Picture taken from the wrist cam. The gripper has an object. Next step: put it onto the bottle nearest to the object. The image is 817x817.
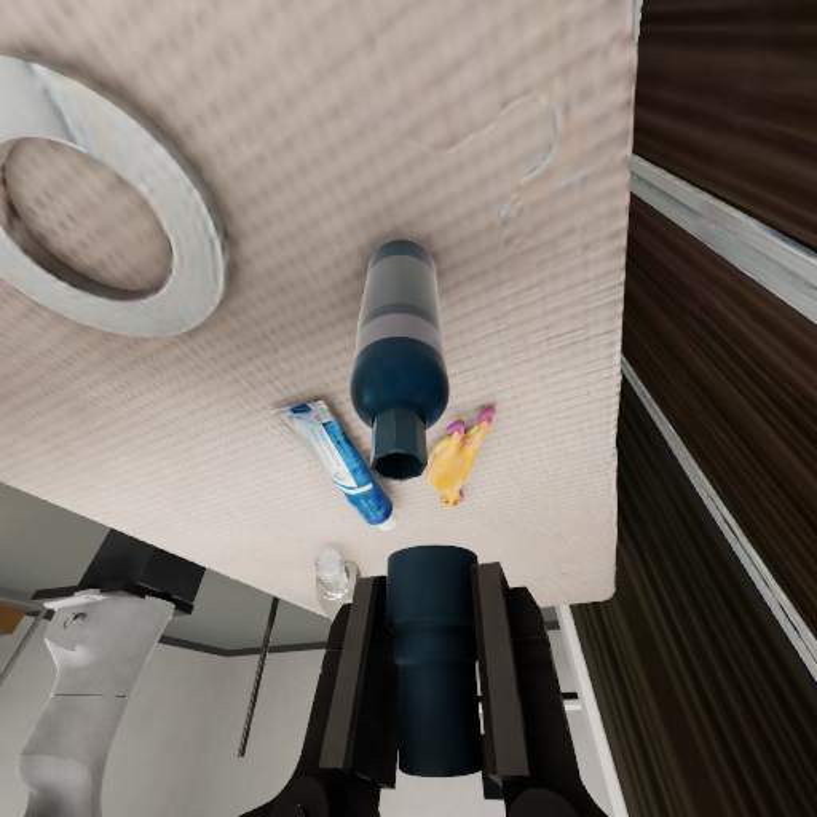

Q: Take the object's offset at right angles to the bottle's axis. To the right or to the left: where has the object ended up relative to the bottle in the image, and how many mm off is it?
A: To the right, 9.6 mm
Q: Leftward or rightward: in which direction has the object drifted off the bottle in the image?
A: Rightward
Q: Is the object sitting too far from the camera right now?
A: Yes
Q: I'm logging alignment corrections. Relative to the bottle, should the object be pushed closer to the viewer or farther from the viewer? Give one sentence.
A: It should be pushed closer to the viewer.
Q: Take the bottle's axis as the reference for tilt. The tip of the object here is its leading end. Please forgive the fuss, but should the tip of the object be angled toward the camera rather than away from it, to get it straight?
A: No
